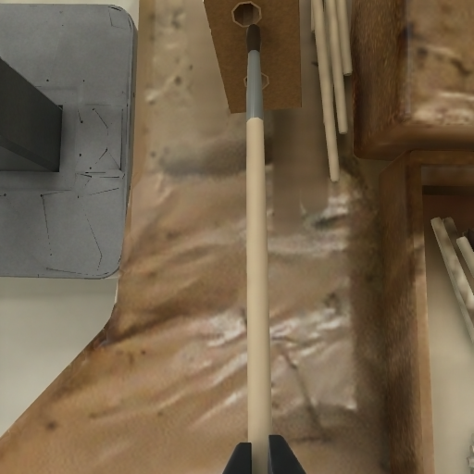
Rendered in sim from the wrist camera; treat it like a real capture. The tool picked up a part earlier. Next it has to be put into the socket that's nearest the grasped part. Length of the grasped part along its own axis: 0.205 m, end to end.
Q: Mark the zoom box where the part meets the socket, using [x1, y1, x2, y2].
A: [190, 0, 290, 100]
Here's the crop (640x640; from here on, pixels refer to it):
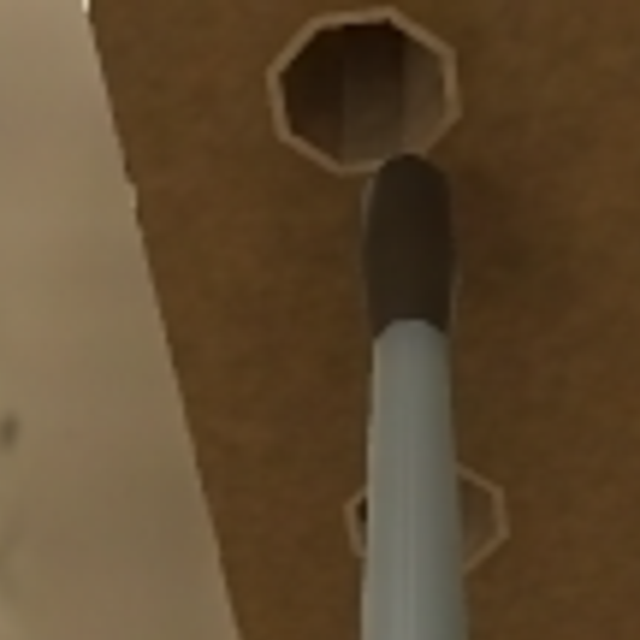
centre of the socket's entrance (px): (363, 93)
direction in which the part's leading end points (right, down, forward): [0.00, -0.88, 0.48]
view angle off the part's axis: 36.3 deg
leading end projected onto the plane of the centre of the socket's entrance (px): (407, 139)
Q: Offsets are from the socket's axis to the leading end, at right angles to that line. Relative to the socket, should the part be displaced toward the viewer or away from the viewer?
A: Toward the viewer
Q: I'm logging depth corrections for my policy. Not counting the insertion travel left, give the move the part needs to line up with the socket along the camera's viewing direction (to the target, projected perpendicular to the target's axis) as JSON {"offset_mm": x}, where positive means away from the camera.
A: {"offset_mm": -3}
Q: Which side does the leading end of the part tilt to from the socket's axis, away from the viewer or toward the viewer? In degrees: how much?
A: 4.3 deg away
